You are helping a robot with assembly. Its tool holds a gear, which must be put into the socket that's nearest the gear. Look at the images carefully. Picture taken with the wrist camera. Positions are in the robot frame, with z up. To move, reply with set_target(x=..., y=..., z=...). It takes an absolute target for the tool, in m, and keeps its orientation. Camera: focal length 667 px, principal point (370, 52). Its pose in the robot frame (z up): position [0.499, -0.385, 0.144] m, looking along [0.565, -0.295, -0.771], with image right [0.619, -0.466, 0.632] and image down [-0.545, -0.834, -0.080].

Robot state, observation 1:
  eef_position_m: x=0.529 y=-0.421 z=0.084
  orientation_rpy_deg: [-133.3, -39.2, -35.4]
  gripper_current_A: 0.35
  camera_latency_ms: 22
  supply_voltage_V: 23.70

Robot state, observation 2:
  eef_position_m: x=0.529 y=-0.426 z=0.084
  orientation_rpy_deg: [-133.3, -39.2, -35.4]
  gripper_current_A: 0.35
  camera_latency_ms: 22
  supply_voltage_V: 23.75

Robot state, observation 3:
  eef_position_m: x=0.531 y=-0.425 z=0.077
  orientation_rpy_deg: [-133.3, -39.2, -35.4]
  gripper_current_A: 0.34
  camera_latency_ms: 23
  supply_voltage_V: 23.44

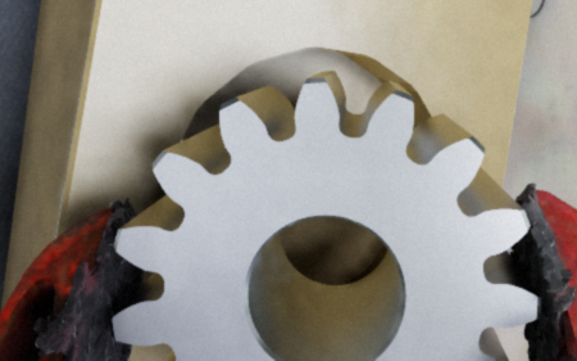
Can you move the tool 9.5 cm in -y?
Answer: set_target(x=0.531, y=-0.520, z=0.077)
